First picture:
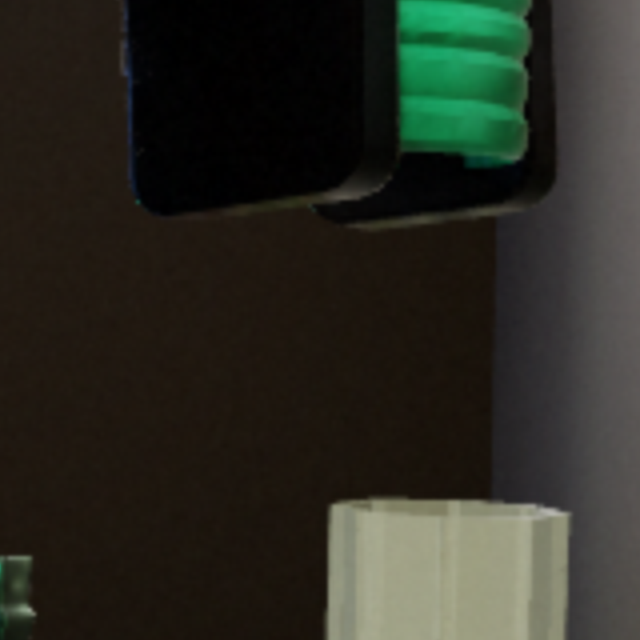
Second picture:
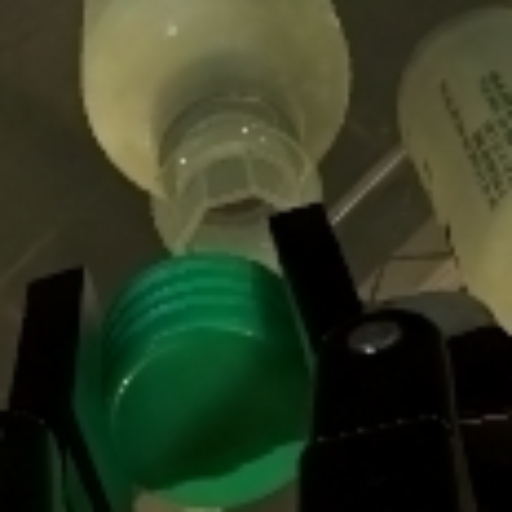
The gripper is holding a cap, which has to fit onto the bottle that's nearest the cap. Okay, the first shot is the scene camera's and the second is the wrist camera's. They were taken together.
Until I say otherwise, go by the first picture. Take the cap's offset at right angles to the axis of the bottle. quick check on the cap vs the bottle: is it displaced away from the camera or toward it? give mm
toward the camera, 3.1 mm
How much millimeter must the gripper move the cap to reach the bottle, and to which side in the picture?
7.4 mm to the right
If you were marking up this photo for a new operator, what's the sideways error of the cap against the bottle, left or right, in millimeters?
Left, 7.4 mm
